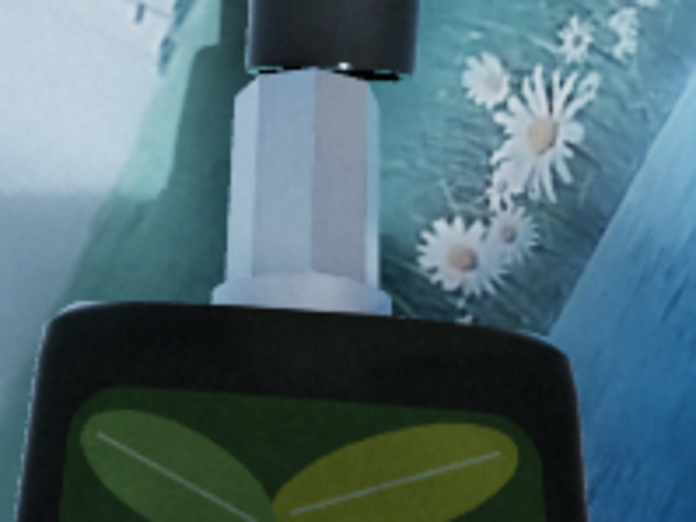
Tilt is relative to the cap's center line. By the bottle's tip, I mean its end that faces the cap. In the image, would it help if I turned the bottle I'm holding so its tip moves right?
Yes
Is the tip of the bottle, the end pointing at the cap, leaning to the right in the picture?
No
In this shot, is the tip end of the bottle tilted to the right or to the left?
It's tilted to the left.
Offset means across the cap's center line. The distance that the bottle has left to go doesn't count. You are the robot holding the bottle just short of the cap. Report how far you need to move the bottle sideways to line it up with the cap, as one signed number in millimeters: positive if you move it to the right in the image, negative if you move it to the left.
+3 mm
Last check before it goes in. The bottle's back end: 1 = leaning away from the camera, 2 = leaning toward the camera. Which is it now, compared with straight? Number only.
2
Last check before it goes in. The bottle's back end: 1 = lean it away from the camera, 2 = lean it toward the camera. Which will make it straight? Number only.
1
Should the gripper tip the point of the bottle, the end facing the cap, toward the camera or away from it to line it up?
Toward the camera
